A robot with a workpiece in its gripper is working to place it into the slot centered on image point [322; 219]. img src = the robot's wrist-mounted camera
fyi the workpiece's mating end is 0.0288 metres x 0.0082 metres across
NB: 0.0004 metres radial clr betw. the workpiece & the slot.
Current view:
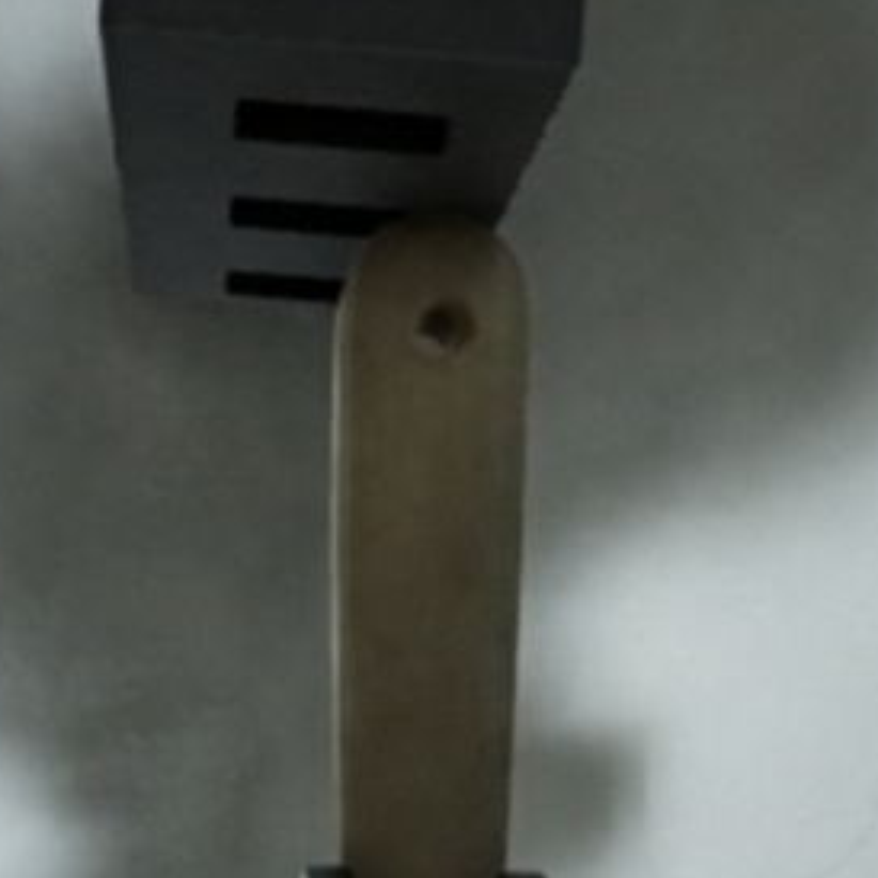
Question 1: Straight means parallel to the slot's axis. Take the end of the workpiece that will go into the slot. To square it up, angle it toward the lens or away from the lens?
Toward the lens

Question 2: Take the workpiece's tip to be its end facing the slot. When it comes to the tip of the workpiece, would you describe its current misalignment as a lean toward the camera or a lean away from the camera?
Away

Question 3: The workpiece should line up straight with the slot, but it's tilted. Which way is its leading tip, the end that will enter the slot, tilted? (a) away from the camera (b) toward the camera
a

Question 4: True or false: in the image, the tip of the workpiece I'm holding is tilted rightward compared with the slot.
False

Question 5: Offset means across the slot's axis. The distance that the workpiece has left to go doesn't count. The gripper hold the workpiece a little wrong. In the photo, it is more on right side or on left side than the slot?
Right side

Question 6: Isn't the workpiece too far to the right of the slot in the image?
Yes
